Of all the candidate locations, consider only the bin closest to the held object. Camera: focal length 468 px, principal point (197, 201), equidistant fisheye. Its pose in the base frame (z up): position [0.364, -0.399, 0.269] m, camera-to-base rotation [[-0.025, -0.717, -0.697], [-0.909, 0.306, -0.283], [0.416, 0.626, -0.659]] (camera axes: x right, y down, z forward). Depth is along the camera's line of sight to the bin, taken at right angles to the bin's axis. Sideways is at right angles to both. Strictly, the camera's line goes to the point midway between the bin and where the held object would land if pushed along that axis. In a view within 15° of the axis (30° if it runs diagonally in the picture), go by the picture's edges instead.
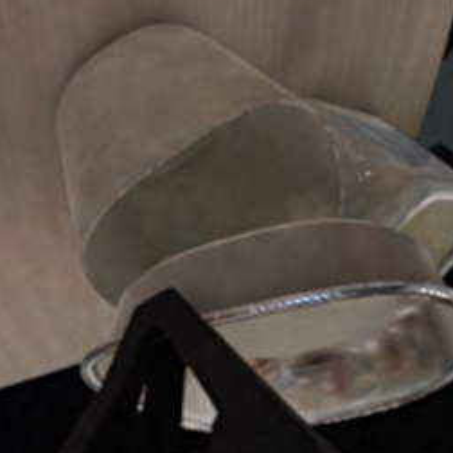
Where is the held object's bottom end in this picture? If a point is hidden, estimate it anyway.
(286, 310)
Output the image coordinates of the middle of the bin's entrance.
(231, 236)
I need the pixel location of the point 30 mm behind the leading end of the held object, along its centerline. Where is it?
(293, 376)
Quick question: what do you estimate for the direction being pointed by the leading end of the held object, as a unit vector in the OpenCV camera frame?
[-0.01, -0.76, 0.65]
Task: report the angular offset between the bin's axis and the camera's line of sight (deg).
55°
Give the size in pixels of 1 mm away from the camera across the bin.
1.1
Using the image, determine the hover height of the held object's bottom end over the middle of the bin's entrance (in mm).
58.4 mm
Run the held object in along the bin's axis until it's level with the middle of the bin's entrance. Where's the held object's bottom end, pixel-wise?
(225, 222)
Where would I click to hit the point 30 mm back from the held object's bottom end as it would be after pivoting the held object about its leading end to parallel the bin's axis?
(323, 365)
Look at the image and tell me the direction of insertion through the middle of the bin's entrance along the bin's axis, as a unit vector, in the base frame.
[0.00, 0.00, -1.00]
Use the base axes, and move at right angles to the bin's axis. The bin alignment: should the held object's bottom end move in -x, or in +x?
-x
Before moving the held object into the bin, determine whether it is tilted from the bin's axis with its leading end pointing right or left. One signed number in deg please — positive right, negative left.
+25
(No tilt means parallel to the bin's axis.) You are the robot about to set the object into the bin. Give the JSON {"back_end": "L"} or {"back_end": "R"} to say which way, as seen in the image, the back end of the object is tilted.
{"back_end": "L"}
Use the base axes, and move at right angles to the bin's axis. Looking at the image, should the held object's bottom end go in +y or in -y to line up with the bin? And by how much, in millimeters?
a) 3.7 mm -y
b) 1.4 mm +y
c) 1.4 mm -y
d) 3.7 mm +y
a
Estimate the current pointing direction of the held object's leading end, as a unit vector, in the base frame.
[0.10, -0.41, -0.91]
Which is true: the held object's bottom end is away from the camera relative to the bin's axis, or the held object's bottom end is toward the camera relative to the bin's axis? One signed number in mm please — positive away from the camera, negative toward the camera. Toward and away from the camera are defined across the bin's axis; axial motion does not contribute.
-12.7
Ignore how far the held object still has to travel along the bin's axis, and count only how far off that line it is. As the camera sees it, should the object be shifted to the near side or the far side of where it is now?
the far side
